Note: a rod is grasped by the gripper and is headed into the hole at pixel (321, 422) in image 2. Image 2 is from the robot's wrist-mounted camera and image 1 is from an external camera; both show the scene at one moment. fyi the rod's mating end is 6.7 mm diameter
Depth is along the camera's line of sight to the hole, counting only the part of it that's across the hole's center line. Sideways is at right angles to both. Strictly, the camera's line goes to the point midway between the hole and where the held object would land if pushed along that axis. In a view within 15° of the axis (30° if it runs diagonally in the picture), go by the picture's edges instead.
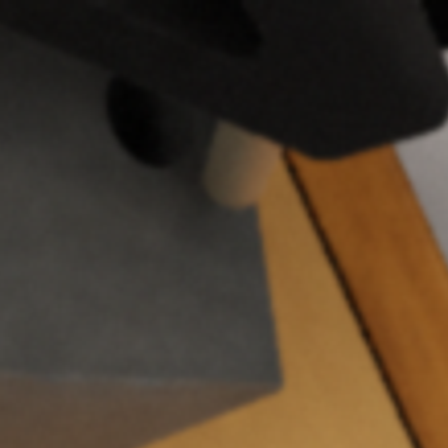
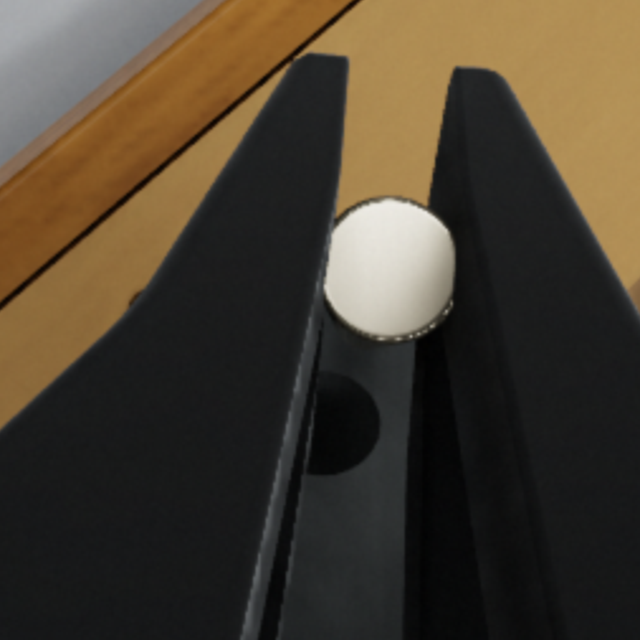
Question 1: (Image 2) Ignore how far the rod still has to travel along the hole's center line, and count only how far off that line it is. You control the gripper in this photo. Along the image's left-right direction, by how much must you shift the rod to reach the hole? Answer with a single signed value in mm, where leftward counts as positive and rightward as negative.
+3 mm

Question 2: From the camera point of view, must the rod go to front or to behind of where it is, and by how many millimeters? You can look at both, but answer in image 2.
To front, 7 mm

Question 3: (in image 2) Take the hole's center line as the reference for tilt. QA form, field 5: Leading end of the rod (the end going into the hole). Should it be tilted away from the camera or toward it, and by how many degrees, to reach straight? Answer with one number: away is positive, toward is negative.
-29°

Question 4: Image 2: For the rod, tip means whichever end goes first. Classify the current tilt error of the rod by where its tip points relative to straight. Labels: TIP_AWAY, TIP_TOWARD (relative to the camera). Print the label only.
TIP_AWAY
